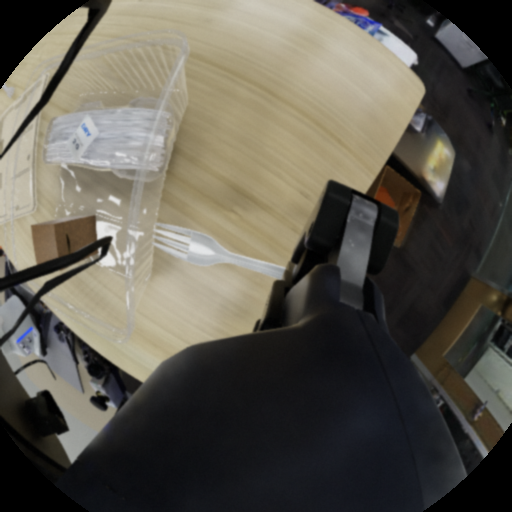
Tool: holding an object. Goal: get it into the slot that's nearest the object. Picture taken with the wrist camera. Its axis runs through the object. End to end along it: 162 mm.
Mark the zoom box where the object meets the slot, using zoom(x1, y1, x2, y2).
zoom(30, 50, 330, 350)
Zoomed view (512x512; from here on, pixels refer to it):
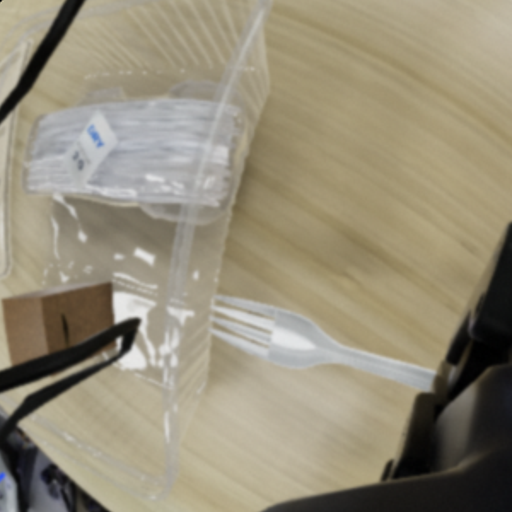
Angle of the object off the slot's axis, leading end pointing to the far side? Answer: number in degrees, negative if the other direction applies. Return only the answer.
2
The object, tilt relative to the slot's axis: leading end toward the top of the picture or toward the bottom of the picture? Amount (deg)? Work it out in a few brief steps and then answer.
Leading end at (209,312)
50 mm back along its center line: (300,342)
If it were straight, that would be at (305,315)
The difference has a component of 27.2 px toward the bottom of the picture
At about 2.17 px/mm, that's 27.2 / 2.17 = 12.5 mm
Its back end leans asin(12.5 / 50) = 14° that way, so its leading end points toward the top of the picture
Final answer: 14 degrees up
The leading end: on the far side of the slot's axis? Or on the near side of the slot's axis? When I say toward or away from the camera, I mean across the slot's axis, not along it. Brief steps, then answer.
Leading end at (209,312), slot at (66,332)
Gap along the axis ≈ 123.8 mm
Pushed straight in, it lands at (56,310)
Its miss has a component of 10.5 px to the near side
Scale that way ≈ 1.04 px/mm
Offset = 10.5 / 1.04 = 10.1 mm
Final answer: Near side
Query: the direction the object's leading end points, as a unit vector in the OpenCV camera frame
[-0.95, -0.31, 0.00]
